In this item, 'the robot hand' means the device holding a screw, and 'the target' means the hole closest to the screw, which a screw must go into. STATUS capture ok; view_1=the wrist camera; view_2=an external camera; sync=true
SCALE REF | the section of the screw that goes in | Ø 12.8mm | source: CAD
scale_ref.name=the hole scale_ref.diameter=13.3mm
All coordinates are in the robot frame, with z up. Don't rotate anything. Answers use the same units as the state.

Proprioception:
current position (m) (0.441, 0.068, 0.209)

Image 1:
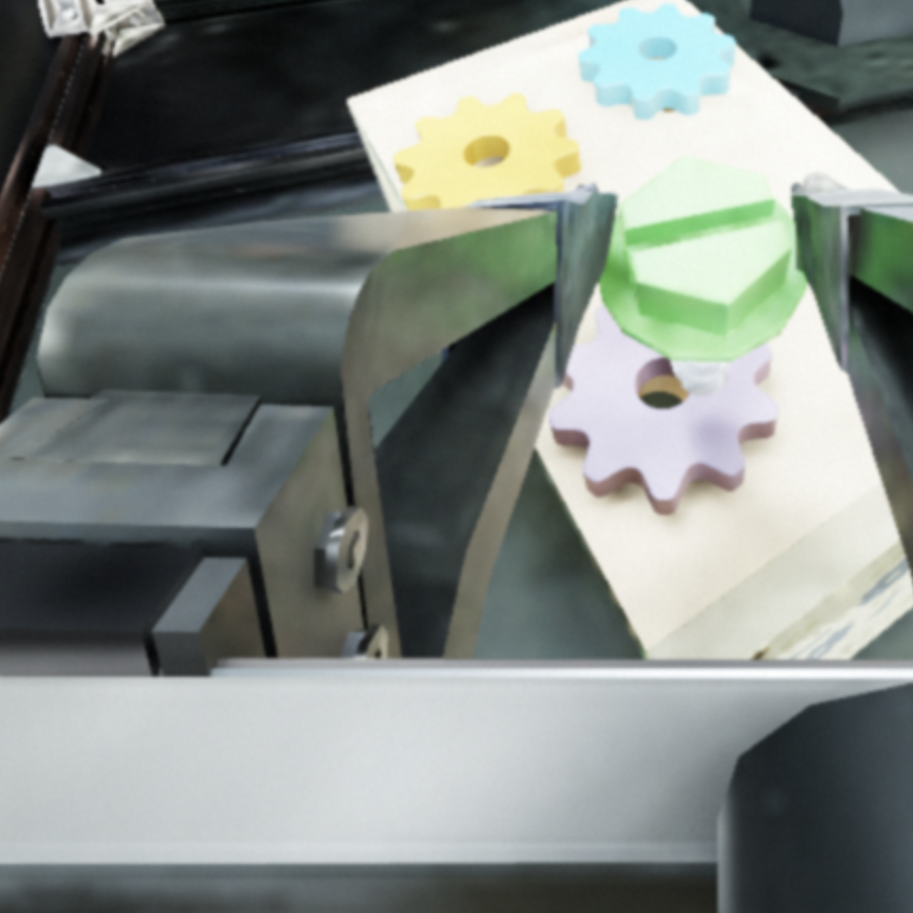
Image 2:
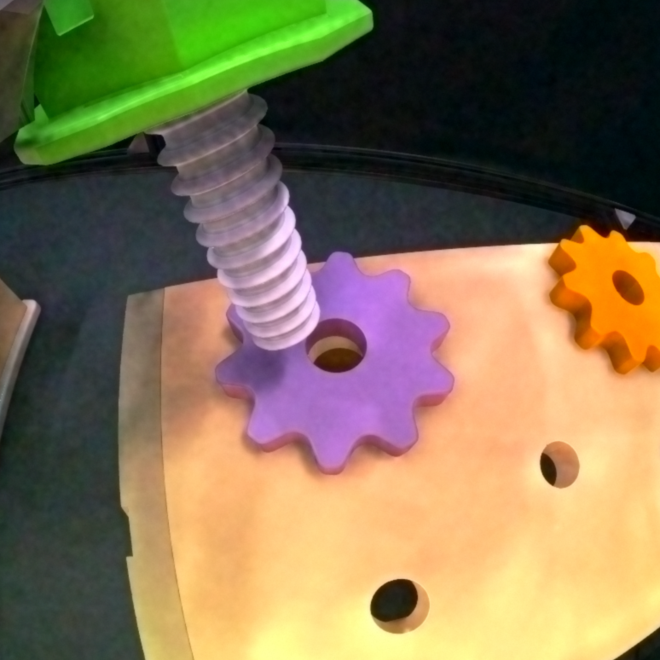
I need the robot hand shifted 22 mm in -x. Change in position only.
(-0.022, 0.000, 0.000)
